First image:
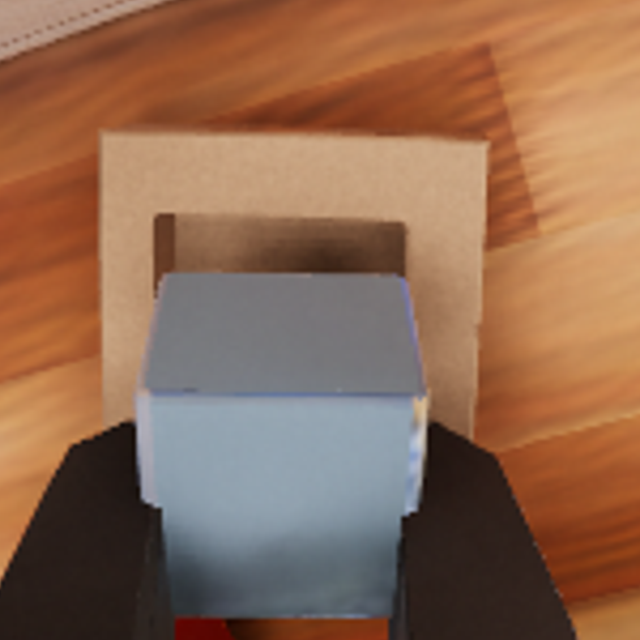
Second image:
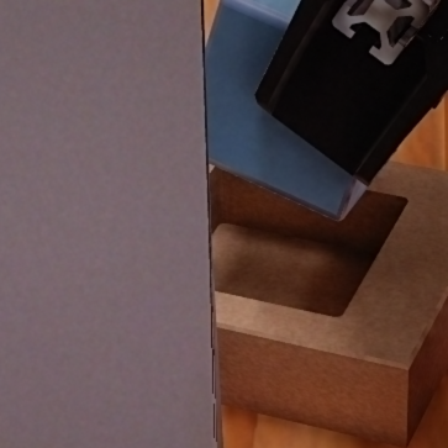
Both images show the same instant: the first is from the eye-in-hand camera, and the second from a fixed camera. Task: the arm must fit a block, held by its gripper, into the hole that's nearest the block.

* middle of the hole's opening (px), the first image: (276, 341)
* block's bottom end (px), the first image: (282, 377)
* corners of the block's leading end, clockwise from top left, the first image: (161, 269), (407, 272), (393, 474), (170, 472)
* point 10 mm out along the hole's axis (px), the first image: (264, 359)
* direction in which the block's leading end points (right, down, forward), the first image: [-0.05, -0.50, 0.87]
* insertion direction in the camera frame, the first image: [0.09, -0.26, 0.96]
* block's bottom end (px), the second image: (287, 151)
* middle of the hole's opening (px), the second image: (276, 235)
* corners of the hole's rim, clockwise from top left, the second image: (218, 160), (410, 198), (340, 318), (139, 274)
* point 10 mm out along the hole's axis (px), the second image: (275, 186)
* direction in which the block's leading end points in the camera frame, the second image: [-0.22, 0.79, 0.57]
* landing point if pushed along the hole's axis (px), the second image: (288, 226)
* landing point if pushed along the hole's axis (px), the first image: (299, 348)
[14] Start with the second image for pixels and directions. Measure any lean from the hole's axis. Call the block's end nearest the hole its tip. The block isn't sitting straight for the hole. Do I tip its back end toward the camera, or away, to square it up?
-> Toward
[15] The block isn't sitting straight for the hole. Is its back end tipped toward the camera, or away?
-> Away
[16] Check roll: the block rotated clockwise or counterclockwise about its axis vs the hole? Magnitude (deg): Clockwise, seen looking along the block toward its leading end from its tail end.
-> clockwise, 1 degree
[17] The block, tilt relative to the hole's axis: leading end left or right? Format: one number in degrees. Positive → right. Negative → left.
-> -17
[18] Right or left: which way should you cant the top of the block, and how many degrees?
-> Left, 17 degrees
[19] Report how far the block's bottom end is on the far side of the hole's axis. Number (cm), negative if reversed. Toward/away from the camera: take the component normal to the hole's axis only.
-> +0.27
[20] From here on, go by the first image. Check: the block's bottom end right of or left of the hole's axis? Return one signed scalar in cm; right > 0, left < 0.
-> +0.32
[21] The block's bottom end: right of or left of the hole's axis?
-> right
